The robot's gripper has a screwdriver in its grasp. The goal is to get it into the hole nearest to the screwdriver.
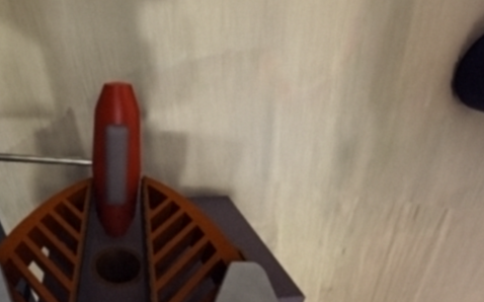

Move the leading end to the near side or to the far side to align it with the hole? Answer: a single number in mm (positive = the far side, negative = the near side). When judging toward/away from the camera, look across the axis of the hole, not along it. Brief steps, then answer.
Leading end at (115, 232), hole at (118, 265)
Gap along the axis ≈ 14.0 mm
Pushed straight in, it lands at (115, 251)
Its miss has a component of 14.1 px to the far side
Scale that way ≈ 1.64 px/mm
Offset = 14.1 / 1.64 = 8.6 mm
Final answer: -8.6
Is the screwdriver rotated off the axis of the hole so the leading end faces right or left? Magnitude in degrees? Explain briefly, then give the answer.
Leading end at (115, 232)
50 mm back along its center line: (116, 152)
If it were straight, that would be at (118, 153)
The difference has a component of 1.6 px left
At about 2.05 px/mm, that's 1.6 / 2.05 = 0.8 mm
Its rear end leans asin(0.8 / 50) = 1° that way, so its leading end points right
Final answer: right, 1°
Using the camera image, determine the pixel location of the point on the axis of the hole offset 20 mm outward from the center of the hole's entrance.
(119, 237)
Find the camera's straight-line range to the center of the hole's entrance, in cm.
15.1 cm
